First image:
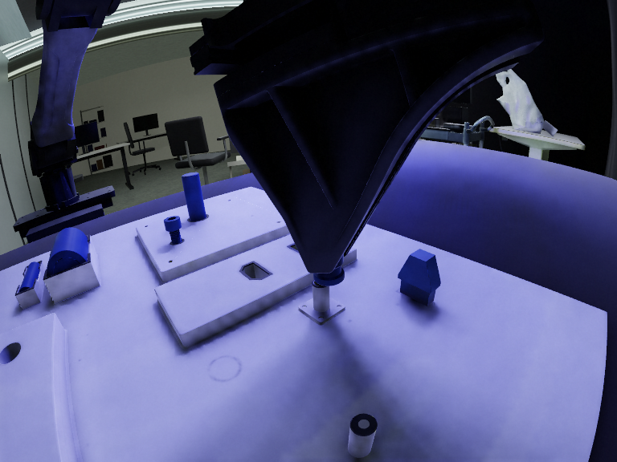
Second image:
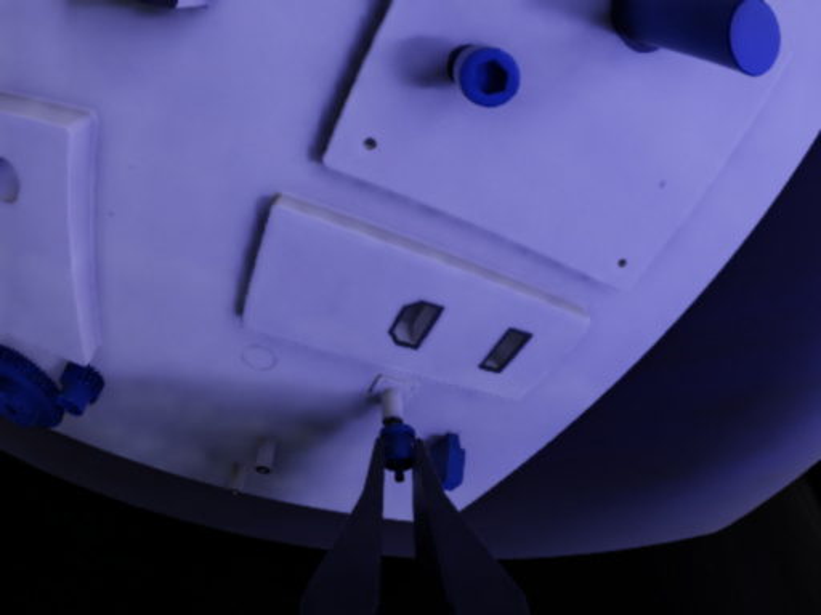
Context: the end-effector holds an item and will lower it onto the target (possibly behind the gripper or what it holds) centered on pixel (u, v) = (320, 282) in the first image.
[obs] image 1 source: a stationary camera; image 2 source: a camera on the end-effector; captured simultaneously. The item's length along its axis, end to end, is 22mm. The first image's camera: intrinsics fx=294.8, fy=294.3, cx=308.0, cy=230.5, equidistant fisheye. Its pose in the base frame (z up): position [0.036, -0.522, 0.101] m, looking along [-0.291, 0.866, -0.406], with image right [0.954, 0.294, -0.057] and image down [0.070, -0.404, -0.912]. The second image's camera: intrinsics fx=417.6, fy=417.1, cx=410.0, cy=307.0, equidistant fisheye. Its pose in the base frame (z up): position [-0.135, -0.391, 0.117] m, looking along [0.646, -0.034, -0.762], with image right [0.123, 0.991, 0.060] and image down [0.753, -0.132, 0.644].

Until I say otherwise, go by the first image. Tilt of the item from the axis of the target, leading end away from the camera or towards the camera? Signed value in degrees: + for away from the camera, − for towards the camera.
+1

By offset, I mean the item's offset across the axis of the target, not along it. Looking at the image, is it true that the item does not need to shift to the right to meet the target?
Yes

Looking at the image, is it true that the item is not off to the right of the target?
No
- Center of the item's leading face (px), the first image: (329, 277)
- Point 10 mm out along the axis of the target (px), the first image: (319, 264)
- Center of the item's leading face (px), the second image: (397, 432)
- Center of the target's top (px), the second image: (392, 423)
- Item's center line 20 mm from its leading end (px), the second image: (398, 476)
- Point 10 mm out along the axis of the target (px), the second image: (393, 444)
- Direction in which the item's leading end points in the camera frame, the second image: [-0.05, -0.64, 0.77]
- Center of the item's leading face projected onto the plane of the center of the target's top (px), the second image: (397, 427)
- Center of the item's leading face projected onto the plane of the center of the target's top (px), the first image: (329, 281)
